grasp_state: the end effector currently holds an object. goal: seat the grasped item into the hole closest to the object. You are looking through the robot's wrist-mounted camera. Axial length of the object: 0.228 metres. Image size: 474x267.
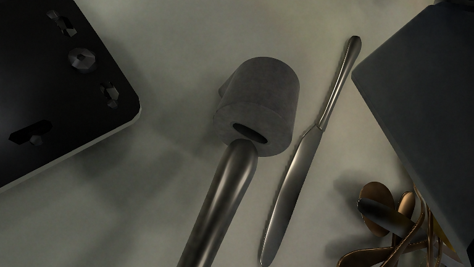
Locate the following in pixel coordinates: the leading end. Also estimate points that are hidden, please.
[248, 142]
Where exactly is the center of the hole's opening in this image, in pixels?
[250, 133]
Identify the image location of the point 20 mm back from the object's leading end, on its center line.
[233, 177]
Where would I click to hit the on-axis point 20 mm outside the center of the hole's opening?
[238, 169]
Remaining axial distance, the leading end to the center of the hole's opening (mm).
3 mm
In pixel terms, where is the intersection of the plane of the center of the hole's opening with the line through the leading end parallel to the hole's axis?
[249, 137]
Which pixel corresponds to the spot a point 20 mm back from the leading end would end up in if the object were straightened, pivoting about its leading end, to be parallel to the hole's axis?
[236, 178]
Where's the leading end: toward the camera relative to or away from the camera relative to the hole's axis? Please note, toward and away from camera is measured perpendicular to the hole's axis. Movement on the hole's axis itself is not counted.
Away
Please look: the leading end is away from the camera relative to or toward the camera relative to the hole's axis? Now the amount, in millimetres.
3 mm away
